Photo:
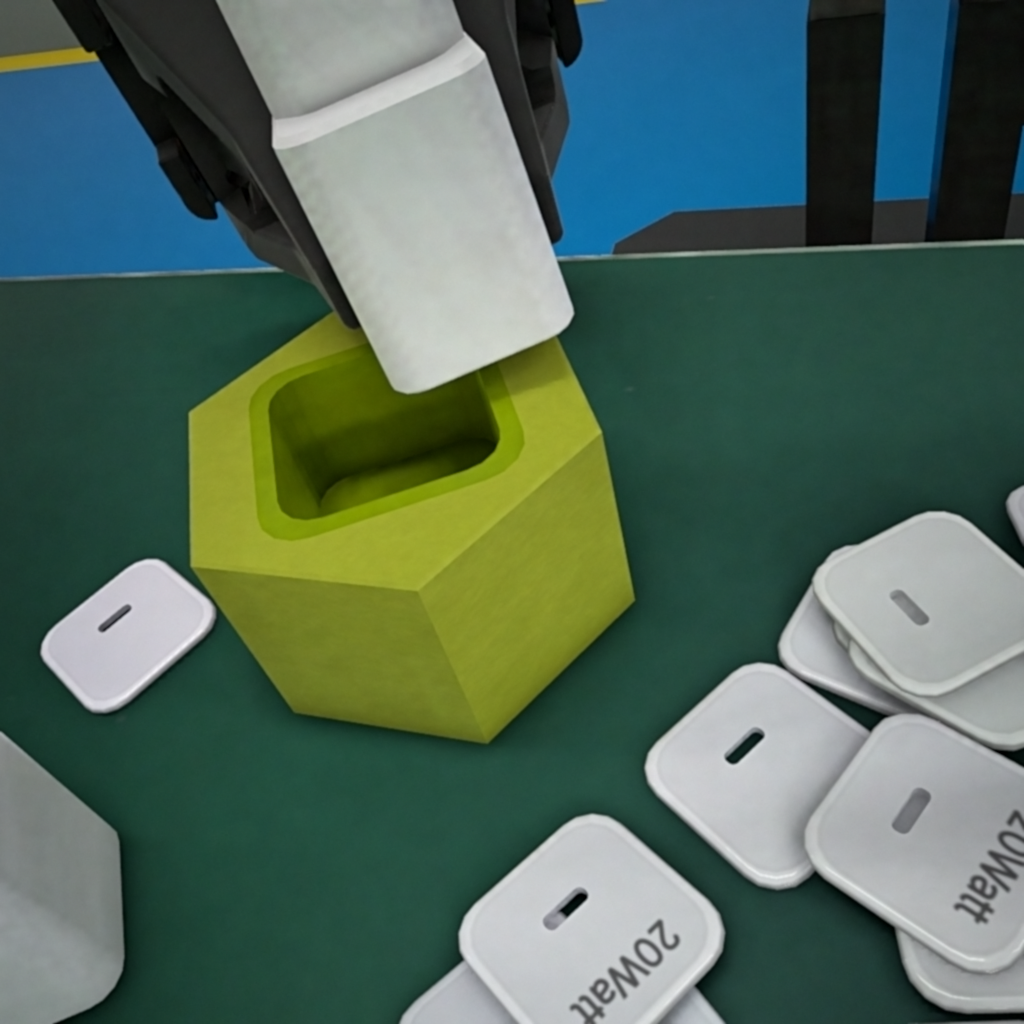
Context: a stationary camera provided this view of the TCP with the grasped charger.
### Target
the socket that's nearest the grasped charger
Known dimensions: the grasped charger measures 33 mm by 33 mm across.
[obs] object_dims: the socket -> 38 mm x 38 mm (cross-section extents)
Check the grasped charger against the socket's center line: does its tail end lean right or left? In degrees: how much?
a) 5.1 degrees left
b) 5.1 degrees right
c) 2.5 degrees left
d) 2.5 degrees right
a

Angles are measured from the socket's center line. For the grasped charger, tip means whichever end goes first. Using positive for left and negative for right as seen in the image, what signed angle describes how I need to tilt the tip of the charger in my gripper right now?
5.1°

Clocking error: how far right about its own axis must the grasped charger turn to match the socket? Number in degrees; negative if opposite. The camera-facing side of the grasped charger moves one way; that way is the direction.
-0.7

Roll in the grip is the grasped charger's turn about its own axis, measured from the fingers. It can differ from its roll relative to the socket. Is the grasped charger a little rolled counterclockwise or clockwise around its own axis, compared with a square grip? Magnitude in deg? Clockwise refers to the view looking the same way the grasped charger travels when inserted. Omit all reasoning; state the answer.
Clockwise, 0.9 degrees

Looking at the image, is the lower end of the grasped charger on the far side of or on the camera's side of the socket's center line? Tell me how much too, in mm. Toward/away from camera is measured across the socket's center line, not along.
Far side, 11.0 mm

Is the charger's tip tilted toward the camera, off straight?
Yes.

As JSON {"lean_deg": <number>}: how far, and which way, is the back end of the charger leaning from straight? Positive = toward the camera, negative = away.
{"lean_deg": -10.3}

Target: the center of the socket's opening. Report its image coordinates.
(378, 419)

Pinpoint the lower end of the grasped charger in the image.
(473, 325)

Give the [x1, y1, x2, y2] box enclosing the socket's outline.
[265, 323, 509, 531]

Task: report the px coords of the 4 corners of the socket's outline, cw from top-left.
(265, 387), (461, 323), (509, 456), (280, 531)

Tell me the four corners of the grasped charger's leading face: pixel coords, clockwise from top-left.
(379, 324), (538, 256), (583, 326), (396, 405)

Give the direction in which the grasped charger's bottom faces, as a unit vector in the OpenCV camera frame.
[0.33, 0.74, 0.59]

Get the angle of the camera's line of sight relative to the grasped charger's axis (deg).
64.7 degrees

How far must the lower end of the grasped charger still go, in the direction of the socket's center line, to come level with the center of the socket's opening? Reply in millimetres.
4.1 mm

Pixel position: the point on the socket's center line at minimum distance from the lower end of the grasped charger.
(370, 401)

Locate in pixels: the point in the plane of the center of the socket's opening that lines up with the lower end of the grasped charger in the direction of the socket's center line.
(478, 343)
